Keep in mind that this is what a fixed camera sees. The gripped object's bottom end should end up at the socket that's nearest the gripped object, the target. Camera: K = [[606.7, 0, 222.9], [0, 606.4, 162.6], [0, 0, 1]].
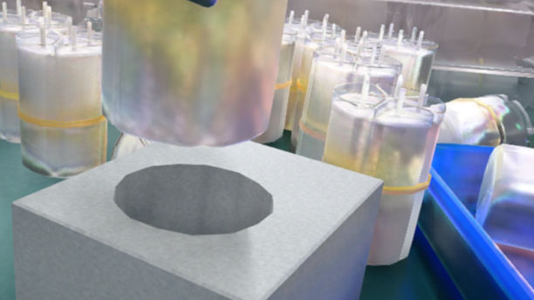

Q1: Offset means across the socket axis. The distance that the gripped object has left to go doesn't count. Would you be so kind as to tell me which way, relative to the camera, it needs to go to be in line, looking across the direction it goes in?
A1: Away from the camera
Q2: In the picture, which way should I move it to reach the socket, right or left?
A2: right
